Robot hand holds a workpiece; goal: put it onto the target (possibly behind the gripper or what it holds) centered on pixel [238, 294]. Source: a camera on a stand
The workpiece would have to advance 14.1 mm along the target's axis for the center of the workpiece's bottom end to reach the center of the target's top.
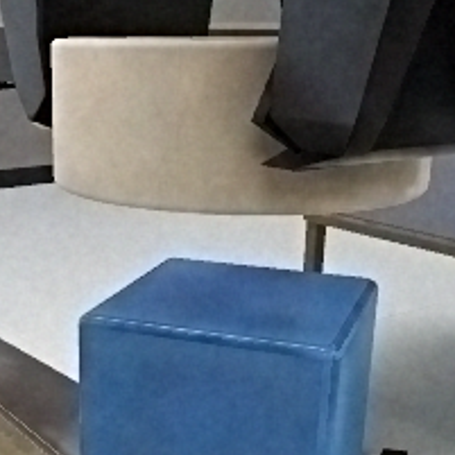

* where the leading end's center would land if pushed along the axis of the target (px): [230, 302]
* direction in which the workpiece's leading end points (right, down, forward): [0.00, 0.95, 0.32]
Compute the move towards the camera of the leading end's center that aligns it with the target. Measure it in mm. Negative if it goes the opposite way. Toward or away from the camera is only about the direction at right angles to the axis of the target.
-3
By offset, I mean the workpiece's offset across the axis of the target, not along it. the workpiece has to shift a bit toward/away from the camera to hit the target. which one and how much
away, 3 mm
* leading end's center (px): [235, 181]
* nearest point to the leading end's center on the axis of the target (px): [243, 177]
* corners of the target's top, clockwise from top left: [73, 315], [166, 254], [382, 276], [340, 352]
